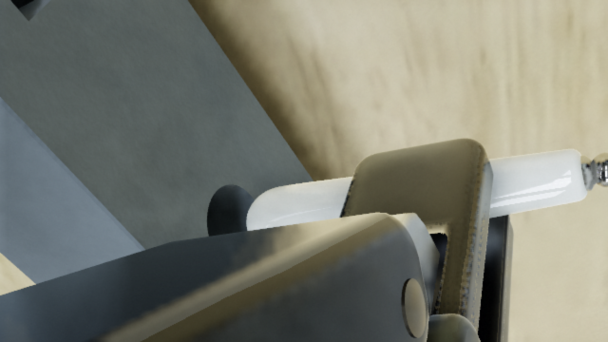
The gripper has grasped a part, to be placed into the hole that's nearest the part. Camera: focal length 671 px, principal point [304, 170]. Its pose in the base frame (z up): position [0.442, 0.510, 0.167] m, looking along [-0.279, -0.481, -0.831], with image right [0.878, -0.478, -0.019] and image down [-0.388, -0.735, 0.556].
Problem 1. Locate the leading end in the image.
[251, 226]
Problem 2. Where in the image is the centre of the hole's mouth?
[237, 227]
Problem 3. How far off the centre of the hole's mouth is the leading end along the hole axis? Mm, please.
8.9 mm
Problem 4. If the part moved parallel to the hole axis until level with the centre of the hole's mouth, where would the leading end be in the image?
[217, 232]
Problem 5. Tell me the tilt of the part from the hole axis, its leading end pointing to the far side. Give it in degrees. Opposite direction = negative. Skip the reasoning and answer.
-7
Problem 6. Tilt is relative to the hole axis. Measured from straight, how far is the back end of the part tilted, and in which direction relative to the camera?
7°, away from the camera
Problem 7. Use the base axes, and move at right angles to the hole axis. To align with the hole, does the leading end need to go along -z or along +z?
-z
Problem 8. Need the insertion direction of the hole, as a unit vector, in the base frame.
[-0.94, 0.00, -0.35]
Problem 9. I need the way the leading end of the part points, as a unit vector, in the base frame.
[-0.96, 0.08, -0.26]
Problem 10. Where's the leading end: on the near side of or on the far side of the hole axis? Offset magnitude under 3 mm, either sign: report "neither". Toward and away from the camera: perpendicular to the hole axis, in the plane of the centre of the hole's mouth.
Near side
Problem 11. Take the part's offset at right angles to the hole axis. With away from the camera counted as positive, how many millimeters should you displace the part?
6.5 mm
